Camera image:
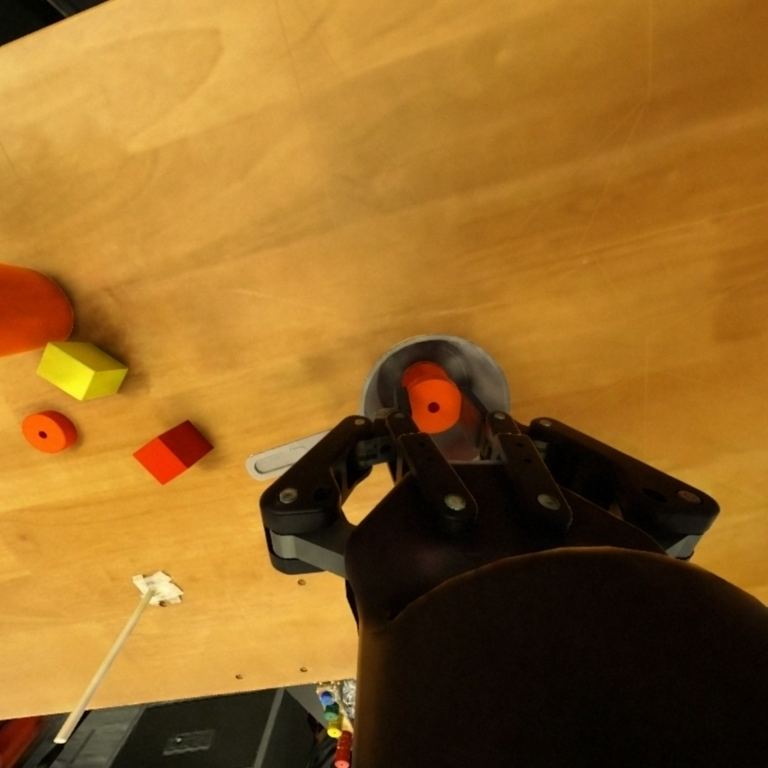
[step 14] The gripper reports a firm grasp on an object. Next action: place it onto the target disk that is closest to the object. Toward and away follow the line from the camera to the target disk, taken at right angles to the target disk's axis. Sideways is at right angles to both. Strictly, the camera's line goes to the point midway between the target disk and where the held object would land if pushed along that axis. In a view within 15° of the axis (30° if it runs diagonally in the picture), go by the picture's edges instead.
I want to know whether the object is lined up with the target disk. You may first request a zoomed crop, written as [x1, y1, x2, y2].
[360, 340, 480, 460]
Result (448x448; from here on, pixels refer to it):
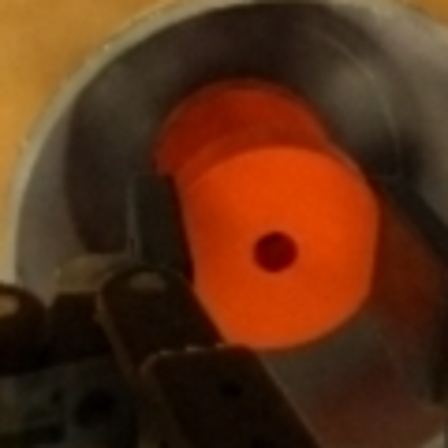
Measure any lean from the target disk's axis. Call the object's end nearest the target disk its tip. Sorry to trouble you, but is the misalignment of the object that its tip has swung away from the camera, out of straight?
No
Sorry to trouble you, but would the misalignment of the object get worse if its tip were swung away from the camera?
No
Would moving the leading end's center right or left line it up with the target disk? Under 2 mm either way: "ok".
ok
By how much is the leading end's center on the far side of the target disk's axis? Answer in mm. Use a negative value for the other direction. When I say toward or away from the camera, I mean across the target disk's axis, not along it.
-0.2
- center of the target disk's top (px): [245, 178]
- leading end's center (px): [263, 226]
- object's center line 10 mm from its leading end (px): [274, 252]
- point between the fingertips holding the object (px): [263, 225]
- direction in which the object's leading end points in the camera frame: [-0.02, -0.37, 0.93]
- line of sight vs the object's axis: 28°
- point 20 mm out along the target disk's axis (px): [258, 211]
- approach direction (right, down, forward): [0.04, -0.28, 0.96]
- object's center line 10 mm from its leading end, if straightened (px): [271, 246]
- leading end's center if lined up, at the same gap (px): [264, 227]
